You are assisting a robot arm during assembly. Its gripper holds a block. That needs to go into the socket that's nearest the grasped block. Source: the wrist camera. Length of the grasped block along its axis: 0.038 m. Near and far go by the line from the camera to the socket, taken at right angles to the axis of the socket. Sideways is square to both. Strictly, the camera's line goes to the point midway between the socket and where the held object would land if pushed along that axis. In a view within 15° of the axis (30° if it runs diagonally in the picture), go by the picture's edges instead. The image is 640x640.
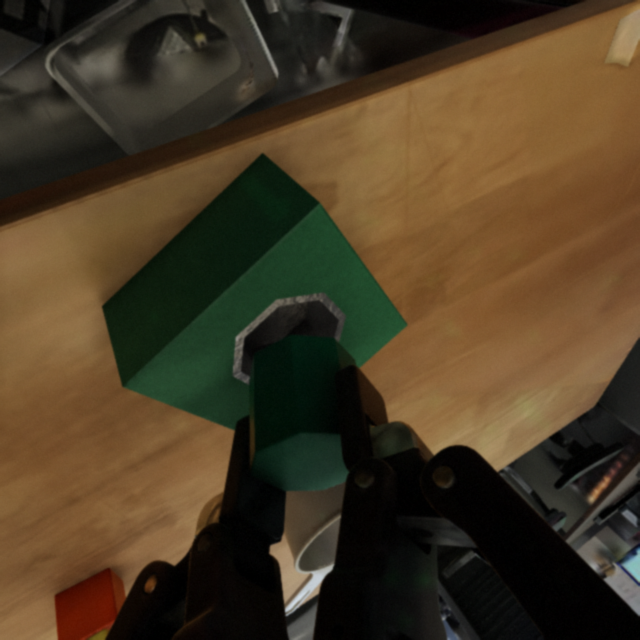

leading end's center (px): [301, 369]
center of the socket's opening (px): [291, 344]
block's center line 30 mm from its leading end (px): [309, 442]
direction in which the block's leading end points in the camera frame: [-0.12, -0.70, 0.70]
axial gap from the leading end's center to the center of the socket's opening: 9 mm
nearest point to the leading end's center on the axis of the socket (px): [302, 360]
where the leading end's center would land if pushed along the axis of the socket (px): [291, 353]
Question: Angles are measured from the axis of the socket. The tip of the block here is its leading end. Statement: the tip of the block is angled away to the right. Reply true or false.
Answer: true
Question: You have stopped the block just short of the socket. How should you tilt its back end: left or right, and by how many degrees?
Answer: Right, 21°
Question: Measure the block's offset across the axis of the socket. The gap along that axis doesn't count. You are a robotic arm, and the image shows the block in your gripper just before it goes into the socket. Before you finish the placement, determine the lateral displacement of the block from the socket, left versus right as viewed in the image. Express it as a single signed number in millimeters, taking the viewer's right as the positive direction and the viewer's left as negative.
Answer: -2 mm
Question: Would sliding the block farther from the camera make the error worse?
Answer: Yes
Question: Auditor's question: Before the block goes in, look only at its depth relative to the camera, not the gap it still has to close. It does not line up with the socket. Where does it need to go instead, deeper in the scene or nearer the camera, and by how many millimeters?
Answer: Nearer the camera, 4 mm
